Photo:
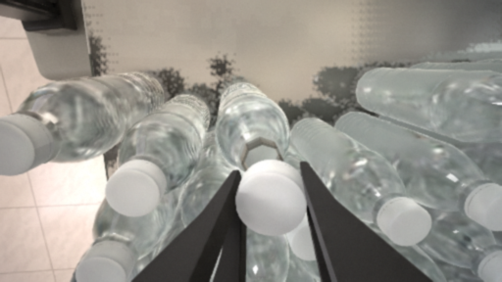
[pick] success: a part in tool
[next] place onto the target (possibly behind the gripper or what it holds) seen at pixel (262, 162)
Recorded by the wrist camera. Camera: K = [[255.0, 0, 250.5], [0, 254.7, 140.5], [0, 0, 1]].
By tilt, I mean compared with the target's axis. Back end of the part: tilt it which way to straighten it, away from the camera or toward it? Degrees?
Away from the camera, 6°

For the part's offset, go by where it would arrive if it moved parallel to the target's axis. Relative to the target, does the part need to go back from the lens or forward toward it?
Forward toward the lens, 2 mm.

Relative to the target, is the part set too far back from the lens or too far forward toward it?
Too far back from the lens, 2 mm.

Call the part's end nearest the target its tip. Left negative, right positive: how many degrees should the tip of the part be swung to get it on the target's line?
-12°

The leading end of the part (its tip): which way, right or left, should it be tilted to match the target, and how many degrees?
Left, 12°

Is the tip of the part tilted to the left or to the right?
The tip is tilted to the right.
